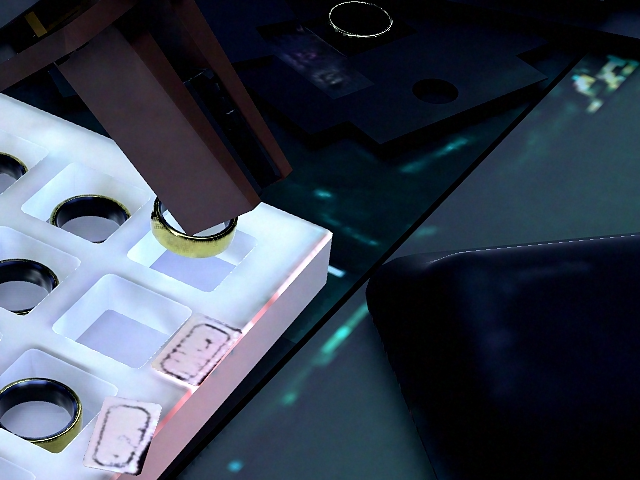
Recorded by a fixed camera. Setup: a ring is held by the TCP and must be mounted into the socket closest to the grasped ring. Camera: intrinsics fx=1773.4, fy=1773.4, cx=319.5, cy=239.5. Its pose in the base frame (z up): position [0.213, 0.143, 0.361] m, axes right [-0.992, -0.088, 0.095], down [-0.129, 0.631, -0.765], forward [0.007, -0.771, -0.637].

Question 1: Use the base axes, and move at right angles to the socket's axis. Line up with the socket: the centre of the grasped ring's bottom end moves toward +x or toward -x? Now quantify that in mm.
-x, 1 mm
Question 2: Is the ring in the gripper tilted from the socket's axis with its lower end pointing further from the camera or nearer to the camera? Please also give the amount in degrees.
Further, 4°
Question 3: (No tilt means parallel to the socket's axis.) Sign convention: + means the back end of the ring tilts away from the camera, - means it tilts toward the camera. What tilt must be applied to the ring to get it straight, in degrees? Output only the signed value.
+4
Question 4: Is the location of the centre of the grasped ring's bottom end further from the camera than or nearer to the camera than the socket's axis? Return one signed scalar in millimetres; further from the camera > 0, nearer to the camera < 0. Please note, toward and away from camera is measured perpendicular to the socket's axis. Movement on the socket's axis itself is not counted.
0
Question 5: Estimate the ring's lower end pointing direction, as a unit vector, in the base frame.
[0.12, -0.06, -0.99]
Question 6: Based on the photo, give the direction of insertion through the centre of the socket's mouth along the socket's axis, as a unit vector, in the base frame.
[0.00, 0.00, -1.00]
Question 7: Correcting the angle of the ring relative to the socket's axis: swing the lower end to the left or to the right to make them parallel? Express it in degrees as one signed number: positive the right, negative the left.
+6
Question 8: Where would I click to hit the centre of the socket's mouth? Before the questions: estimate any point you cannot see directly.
(193, 248)
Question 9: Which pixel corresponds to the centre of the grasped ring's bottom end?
(192, 229)
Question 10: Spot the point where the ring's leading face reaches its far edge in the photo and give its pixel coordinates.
(194, 200)
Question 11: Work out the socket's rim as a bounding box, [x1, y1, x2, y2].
[125, 205, 260, 293]
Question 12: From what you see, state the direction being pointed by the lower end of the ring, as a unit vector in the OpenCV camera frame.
[-0.20, 0.71, 0.68]
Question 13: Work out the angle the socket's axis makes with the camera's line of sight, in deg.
50°
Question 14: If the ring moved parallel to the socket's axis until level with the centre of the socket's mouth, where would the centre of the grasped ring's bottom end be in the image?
(190, 249)
